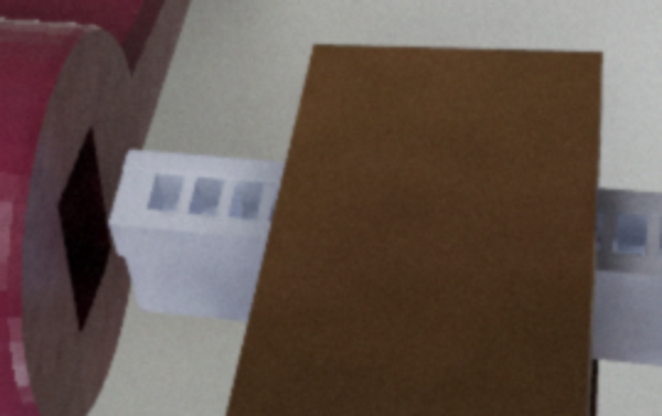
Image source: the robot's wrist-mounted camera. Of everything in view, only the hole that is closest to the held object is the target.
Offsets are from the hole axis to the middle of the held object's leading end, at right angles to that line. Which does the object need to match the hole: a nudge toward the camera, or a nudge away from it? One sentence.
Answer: It needs a nudge away from the camera.
